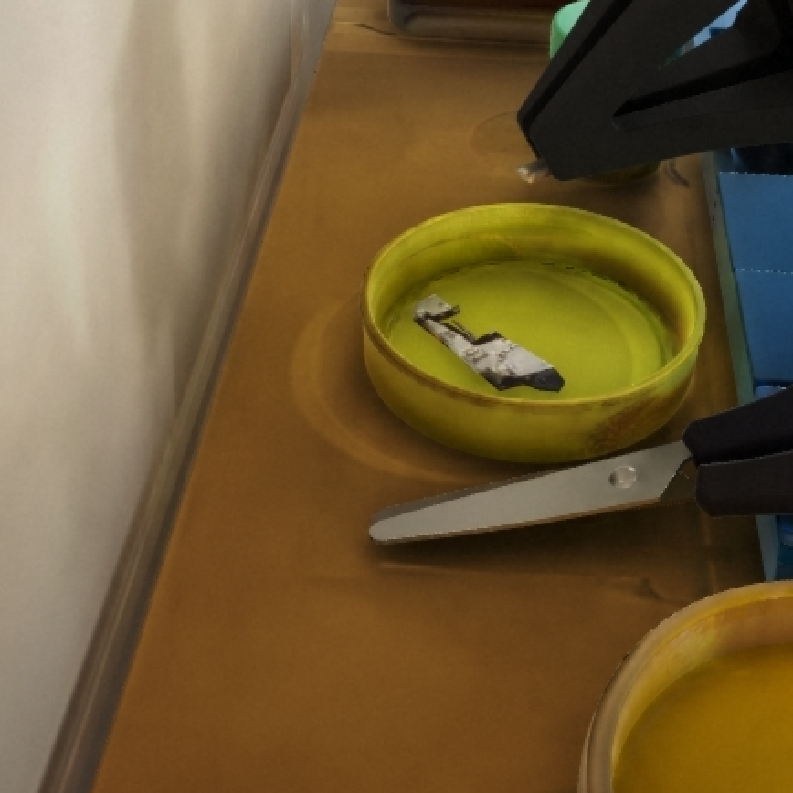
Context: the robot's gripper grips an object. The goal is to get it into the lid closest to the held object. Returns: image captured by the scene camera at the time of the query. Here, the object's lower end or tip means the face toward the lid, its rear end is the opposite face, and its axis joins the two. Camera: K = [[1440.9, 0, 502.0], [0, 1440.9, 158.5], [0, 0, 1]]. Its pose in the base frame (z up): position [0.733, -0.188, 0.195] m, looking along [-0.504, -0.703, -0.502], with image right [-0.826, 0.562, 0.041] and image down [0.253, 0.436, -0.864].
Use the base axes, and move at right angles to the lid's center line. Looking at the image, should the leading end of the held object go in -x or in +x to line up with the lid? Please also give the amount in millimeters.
-x, 1.2 mm
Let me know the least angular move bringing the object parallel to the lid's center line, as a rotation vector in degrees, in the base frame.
[0, 1, 0]
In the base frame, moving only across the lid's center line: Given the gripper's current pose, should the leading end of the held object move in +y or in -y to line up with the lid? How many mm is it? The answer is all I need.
-y, 0.8 mm
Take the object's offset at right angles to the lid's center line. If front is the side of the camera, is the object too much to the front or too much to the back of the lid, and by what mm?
Too much to the front, 1.3 mm.
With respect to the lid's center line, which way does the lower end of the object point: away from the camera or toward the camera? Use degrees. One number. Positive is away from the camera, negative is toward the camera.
-1
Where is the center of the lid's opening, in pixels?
(532,293)
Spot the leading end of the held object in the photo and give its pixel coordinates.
(537,175)
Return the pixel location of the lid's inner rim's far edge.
(538,207)
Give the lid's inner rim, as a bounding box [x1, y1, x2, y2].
[368, 206, 693, 398]
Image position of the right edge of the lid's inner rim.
(696,304)
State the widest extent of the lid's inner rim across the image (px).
326 px
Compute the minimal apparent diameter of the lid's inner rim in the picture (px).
190 px
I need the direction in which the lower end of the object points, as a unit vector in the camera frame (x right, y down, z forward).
[-0.05, 0.87, 0.49]
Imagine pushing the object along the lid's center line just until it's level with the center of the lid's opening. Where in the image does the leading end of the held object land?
(530,297)
